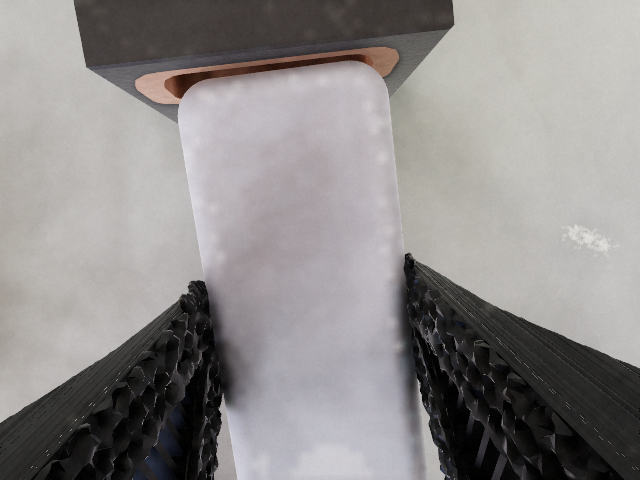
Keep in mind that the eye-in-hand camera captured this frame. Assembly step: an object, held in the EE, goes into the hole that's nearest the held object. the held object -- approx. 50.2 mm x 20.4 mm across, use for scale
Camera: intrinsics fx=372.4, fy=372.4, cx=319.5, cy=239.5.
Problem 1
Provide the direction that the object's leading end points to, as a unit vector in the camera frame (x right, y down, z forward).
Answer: [-0.13, -0.99, -0.12]
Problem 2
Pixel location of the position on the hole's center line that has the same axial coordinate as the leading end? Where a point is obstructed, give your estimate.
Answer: [271, 83]
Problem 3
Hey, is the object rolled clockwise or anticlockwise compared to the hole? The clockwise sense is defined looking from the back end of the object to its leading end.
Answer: anticlockwise
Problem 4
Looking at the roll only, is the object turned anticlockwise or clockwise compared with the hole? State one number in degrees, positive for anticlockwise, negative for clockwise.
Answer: 2.7
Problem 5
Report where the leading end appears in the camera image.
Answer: [279, 74]
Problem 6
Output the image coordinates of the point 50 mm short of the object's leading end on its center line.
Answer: [306, 275]
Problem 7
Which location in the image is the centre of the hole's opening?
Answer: [271, 80]
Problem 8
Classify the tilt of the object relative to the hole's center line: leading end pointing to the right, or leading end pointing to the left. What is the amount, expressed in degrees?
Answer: right, 0.1 deg
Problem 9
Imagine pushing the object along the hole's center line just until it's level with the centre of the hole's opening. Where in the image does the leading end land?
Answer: [278, 70]
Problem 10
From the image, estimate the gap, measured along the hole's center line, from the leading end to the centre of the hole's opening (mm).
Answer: 0.9 mm
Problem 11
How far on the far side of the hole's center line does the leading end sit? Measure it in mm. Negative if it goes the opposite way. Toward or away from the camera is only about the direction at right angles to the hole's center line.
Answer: -6.7
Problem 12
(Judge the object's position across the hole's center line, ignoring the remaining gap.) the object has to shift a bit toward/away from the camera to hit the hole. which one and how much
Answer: away, 6.7 mm
